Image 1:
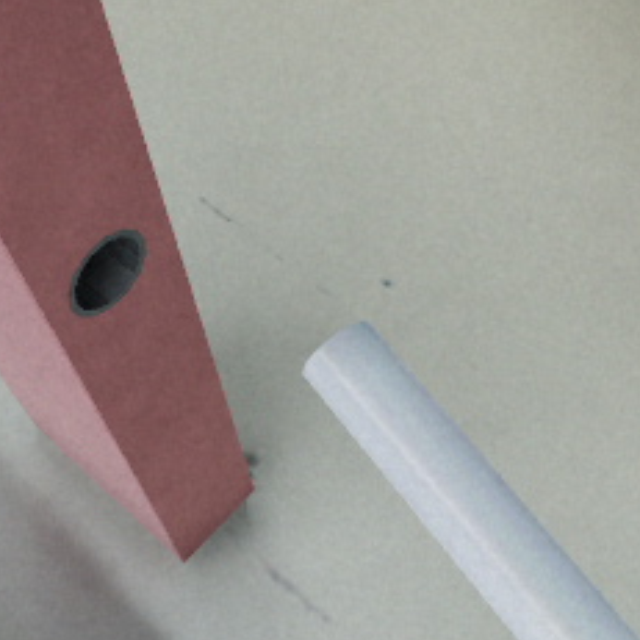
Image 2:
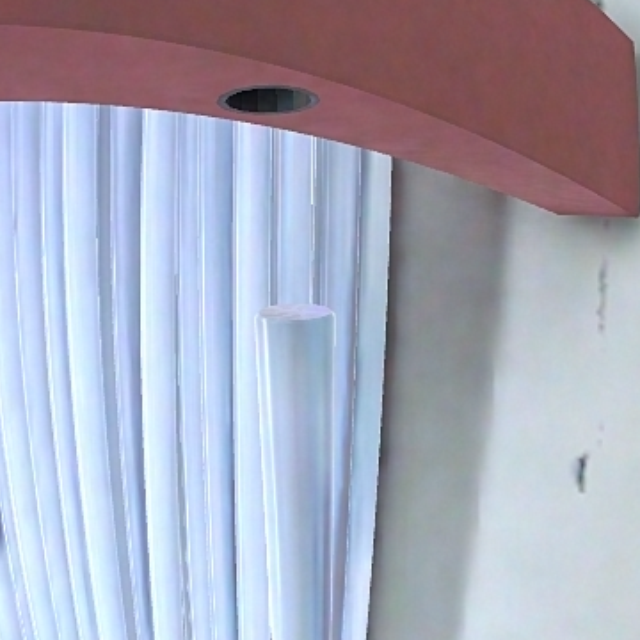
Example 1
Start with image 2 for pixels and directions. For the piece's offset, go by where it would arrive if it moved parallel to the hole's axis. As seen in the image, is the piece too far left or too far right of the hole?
Too far right
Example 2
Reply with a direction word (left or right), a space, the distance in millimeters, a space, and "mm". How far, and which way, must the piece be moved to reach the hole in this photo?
left 2 mm
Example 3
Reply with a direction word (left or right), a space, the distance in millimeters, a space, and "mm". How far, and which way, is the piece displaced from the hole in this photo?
right 2 mm
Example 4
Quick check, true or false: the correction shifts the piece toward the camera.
False
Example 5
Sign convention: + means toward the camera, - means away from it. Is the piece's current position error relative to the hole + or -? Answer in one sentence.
The error is +.
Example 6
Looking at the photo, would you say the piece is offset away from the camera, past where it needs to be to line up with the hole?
No
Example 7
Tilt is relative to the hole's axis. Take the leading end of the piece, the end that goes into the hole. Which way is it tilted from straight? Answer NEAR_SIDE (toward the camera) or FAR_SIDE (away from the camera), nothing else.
NEAR_SIDE
